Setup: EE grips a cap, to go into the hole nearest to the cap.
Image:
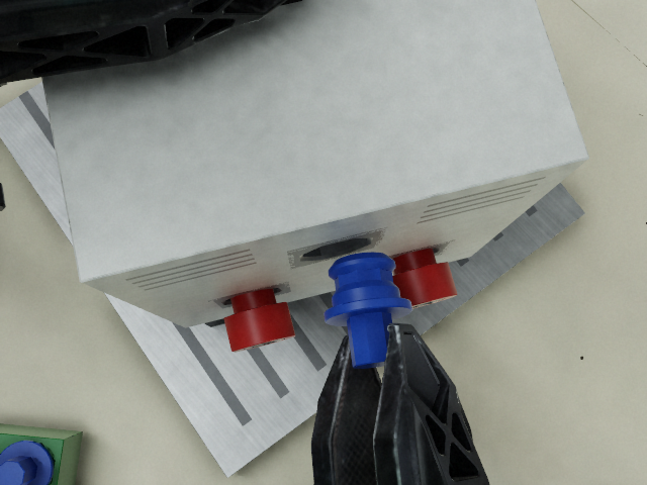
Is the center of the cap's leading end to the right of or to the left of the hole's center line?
right

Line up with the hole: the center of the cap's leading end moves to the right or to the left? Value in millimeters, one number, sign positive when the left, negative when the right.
6

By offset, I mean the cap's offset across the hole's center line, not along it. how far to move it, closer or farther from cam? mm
farther, 8 mm

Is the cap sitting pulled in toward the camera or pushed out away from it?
Pulled in toward the camera, 8 mm.

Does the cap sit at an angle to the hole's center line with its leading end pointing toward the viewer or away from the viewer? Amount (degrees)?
away, 6°

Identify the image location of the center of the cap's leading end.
(360, 260)

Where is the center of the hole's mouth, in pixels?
(335, 248)

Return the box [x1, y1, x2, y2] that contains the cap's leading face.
[328, 250, 392, 269]

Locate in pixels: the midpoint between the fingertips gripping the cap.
(375, 327)

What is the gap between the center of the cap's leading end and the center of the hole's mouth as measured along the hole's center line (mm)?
6 mm

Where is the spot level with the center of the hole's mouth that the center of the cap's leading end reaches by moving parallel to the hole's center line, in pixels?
(354, 238)

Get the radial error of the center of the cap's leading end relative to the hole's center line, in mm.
10 mm
